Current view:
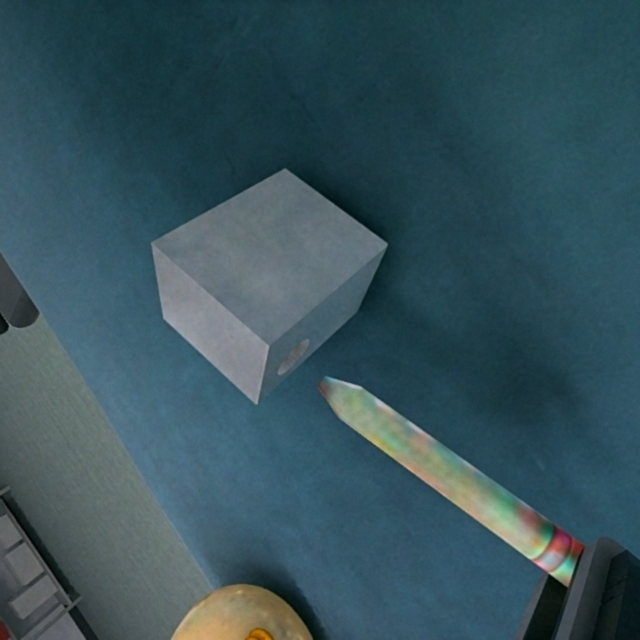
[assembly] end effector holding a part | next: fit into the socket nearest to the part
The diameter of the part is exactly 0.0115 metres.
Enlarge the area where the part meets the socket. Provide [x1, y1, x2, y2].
[240, 270, 430, 460]
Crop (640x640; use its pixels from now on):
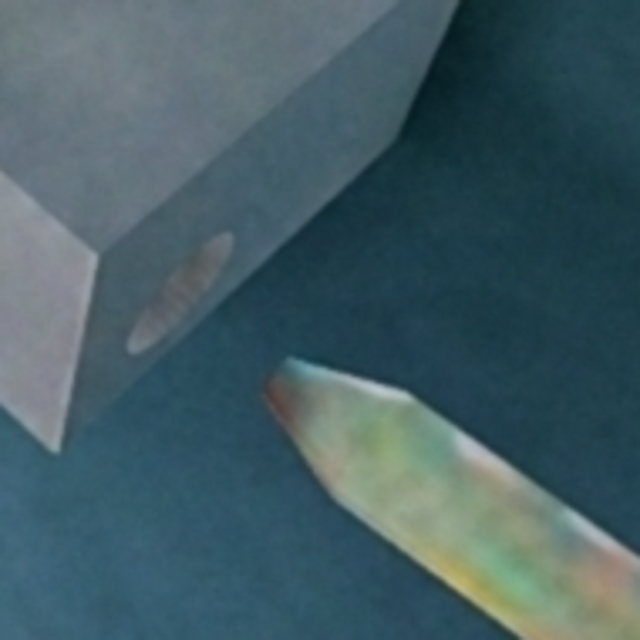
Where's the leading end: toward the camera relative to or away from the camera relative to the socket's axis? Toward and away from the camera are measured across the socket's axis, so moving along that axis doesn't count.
Toward
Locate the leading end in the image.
(274, 375)
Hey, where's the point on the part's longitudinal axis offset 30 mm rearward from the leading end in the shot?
(549, 575)
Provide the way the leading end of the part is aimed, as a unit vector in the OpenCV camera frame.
[-0.80, -0.55, 0.25]
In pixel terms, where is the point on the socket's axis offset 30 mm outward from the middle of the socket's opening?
(419, 500)
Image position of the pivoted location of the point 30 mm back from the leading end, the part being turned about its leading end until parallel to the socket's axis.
(531, 599)
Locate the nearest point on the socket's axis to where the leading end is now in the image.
(280, 379)
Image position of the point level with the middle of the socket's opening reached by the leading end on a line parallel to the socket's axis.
(172, 286)
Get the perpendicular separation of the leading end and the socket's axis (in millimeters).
4.5 mm
